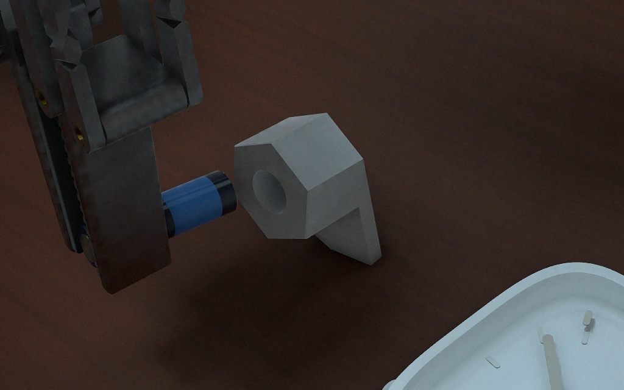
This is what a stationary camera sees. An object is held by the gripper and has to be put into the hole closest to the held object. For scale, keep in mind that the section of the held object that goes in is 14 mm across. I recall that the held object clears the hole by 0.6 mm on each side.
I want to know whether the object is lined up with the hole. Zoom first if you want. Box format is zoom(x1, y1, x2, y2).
zoom(140, 100, 330, 290)
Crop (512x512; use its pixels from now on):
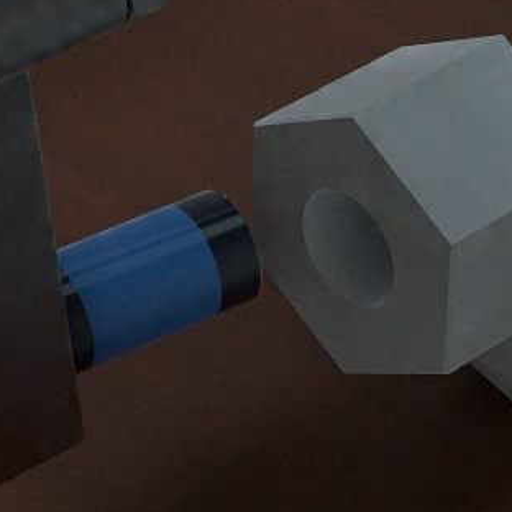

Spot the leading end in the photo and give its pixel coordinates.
[241, 239]

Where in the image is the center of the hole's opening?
[347, 249]

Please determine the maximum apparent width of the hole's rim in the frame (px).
129

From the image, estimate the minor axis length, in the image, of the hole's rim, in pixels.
75

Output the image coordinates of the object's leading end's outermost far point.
[222, 252]

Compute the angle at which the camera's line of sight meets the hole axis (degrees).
55

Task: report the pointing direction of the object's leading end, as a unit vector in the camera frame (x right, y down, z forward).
[0.80, -0.35, 0.48]

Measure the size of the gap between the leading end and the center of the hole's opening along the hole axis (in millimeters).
7.9

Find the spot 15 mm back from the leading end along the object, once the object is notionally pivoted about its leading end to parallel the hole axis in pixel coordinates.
[146, 292]

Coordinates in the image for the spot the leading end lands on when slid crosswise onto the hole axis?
[299, 276]

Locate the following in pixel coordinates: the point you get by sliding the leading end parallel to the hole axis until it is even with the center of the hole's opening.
[290, 213]

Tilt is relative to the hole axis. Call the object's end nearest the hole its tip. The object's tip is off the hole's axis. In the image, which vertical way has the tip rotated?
Down

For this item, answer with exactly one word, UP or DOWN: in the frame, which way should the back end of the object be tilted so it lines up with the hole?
DOWN

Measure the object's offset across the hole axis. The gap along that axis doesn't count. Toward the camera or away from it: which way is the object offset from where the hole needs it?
Away

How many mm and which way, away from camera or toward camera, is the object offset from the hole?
6.7 mm away from the camera.

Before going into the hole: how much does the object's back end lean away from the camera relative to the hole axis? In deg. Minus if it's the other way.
8

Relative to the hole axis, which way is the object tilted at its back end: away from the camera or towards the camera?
Away

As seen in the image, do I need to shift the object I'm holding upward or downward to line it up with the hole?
downward

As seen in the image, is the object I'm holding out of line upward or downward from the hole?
upward
